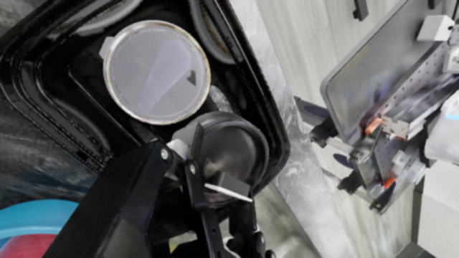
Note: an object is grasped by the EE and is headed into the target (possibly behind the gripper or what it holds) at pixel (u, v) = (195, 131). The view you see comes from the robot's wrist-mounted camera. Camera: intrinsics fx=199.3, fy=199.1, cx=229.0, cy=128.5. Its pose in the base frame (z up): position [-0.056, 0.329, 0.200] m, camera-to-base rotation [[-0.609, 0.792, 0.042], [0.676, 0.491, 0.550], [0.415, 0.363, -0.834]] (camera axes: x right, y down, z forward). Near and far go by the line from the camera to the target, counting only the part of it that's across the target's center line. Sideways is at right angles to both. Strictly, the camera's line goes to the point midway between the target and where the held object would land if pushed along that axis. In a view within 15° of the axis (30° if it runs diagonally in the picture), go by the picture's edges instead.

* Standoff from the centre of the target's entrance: 7 mm
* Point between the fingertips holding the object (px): (218, 157)
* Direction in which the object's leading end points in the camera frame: [-0.41, -0.35, 0.84]
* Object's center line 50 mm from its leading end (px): (242, 186)
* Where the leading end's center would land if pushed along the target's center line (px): (213, 148)
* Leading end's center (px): (216, 152)

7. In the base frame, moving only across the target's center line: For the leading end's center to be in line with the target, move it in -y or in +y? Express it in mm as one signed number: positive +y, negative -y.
-25

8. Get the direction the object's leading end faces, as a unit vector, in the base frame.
[0.01, 0.02, -1.00]

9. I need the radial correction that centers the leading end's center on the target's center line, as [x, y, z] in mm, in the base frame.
[-4.9, -24.7, 0.0]

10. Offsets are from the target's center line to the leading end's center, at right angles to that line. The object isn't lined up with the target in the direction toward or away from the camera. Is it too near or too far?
Too far

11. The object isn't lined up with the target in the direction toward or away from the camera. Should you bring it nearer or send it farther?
Nearer

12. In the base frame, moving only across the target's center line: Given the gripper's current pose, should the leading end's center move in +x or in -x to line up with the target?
-x

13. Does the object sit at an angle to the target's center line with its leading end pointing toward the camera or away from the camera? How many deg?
Away, 1°
